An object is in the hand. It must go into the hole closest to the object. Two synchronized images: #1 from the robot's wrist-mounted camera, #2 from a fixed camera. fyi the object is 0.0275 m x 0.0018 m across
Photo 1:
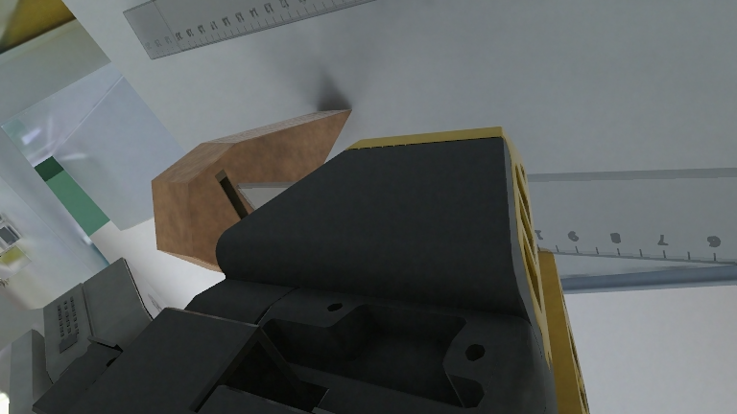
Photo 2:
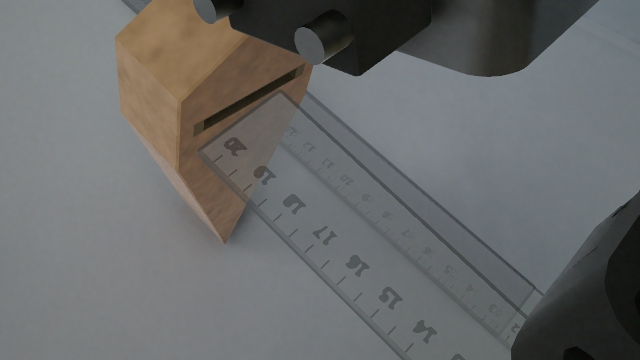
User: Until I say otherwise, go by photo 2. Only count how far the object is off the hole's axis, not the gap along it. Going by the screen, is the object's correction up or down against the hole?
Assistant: The correction is up on the screen.
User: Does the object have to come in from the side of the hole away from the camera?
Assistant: Yes
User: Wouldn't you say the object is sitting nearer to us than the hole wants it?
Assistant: No
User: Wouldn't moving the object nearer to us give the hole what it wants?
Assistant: Yes
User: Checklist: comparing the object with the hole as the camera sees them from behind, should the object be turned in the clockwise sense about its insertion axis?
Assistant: Yes
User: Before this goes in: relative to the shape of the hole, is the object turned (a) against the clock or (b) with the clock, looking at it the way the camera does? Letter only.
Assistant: a
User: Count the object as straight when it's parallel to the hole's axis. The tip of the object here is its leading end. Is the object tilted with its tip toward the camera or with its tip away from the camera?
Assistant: It's tilted 4° with its tip toward the camera.
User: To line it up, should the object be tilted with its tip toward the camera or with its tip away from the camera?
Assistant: Tilt it 4° with its tip away from the camera.
